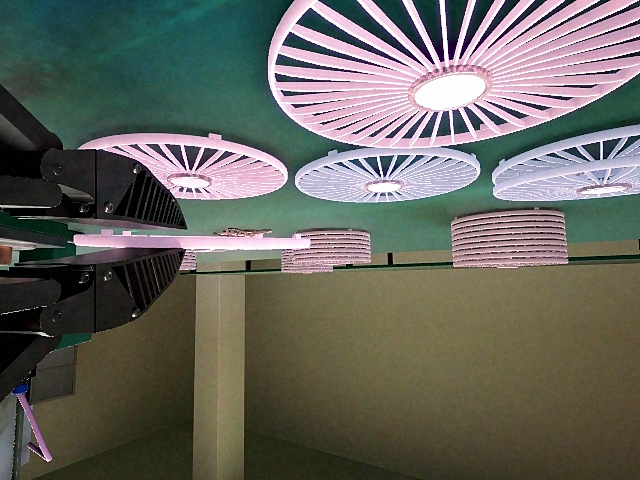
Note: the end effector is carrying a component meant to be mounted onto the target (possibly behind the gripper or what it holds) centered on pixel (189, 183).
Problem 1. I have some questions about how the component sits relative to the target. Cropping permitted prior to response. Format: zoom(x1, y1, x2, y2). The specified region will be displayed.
zoom(90, 80, 430, 420)
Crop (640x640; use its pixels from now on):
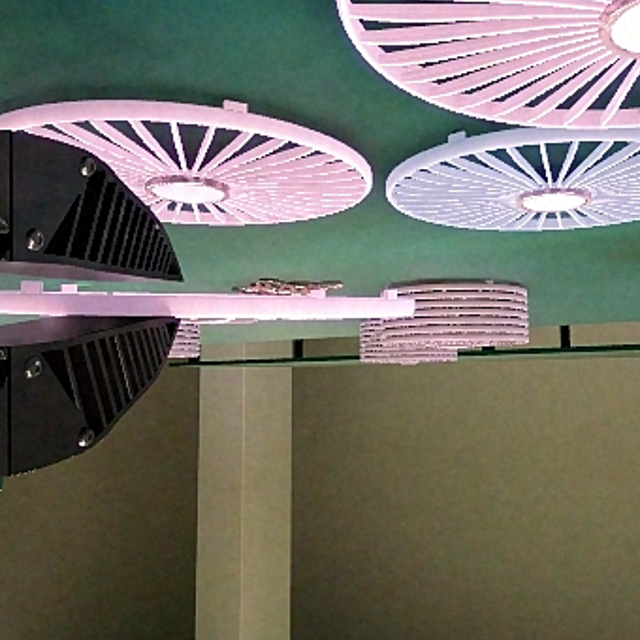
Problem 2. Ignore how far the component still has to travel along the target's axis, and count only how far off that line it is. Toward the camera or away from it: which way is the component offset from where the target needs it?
Toward
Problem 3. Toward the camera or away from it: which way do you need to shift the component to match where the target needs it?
Away
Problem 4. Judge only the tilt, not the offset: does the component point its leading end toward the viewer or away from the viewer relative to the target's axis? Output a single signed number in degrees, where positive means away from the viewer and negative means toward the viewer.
-6.9
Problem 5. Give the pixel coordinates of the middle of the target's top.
(188, 194)
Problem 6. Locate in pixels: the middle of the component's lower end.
(212, 286)
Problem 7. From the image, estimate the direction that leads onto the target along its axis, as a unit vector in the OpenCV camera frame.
[-0.02, -0.99, 0.11]
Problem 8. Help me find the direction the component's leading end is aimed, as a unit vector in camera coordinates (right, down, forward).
[0.02, -1.00, -0.01]
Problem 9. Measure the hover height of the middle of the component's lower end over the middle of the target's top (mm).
39.0 mm
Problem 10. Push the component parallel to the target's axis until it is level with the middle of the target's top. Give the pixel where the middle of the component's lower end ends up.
(214, 177)
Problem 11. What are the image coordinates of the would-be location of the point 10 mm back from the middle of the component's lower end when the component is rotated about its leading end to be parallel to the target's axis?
(212, 315)
